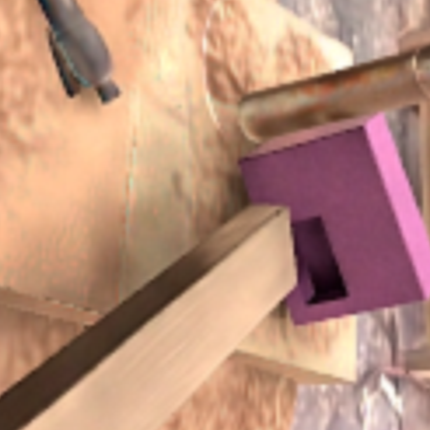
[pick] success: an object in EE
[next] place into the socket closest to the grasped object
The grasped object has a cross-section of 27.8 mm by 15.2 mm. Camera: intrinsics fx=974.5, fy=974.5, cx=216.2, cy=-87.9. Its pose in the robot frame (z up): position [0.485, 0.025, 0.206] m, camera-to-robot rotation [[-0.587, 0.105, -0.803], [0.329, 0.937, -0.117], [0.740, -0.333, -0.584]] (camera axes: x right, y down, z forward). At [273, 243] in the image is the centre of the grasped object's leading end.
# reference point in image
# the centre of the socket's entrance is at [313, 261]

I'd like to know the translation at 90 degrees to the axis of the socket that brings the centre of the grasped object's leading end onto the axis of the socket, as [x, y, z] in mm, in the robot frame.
[-0.8, 13.9, 3.5]
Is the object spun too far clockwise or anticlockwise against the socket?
clockwise
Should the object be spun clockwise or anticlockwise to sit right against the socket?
anticlockwise
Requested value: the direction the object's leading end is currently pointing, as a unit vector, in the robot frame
[-0.98, 0.00, -0.19]
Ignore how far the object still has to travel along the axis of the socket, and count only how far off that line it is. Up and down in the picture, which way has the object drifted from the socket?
Up
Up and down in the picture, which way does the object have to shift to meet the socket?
Down
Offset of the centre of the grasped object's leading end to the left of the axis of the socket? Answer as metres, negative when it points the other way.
0.0084
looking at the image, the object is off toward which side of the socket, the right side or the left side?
the left side
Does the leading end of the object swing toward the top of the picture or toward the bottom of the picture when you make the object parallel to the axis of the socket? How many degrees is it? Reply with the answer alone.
down, 0.2°
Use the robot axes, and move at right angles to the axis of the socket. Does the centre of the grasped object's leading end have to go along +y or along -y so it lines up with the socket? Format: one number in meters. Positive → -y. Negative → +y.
-0.0139
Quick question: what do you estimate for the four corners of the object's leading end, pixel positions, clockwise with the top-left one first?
[249, 204], [288, 204], [298, 283], [258, 282]
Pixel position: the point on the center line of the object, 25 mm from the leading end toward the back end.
[244, 269]
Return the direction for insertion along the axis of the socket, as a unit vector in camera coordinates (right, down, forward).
[0.42, -0.03, 0.91]
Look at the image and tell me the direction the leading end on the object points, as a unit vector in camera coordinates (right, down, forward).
[0.43, -0.04, 0.90]
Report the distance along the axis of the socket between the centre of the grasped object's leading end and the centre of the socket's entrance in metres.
Hard to tell at this size: probably 0.0000 to 0.0230 m. A closer look would settle it.
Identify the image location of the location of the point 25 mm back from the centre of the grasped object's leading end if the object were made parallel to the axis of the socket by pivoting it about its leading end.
[245, 269]
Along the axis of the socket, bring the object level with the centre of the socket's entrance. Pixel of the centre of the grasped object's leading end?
[291, 226]
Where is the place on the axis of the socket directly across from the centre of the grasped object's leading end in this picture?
[295, 280]
